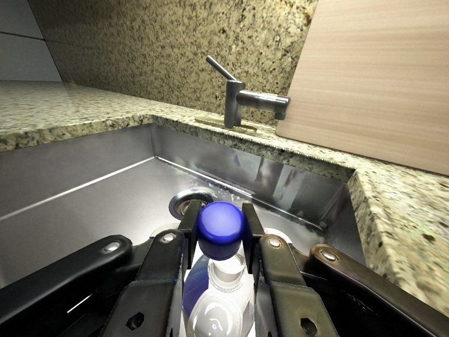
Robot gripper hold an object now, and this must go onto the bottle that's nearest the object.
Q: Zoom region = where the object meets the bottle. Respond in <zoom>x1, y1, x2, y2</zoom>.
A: <zoom>170, 200, 270, 300</zoom>
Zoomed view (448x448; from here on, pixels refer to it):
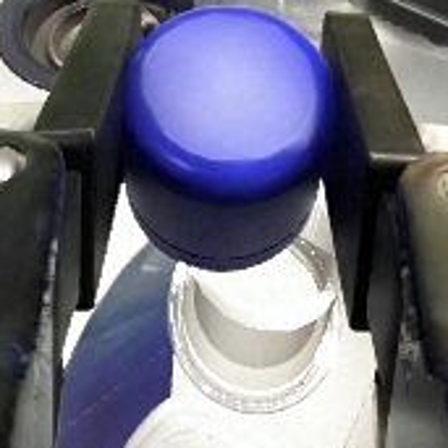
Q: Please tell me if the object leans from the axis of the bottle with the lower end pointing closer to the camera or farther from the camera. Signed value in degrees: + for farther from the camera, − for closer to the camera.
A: 4
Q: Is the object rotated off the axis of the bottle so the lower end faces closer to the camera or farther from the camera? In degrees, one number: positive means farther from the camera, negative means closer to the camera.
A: 4
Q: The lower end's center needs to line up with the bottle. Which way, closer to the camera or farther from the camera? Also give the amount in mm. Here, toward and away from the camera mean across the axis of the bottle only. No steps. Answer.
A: Closer, 3.3 mm
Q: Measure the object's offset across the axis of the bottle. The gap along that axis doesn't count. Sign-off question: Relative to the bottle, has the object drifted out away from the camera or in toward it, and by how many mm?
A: Out away from the camera, 3.3 mm
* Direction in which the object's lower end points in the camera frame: [-0.07, 0.81, 0.58]
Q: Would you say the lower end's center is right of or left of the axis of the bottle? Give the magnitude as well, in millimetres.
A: Left, 8.6 mm
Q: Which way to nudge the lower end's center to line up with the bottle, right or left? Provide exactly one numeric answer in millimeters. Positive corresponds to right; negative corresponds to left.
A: 8.6
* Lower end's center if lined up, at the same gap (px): (274, 196)
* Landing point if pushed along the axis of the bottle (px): (217, 210)
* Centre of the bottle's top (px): (267, 240)
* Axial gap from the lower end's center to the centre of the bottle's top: 11.9 mm
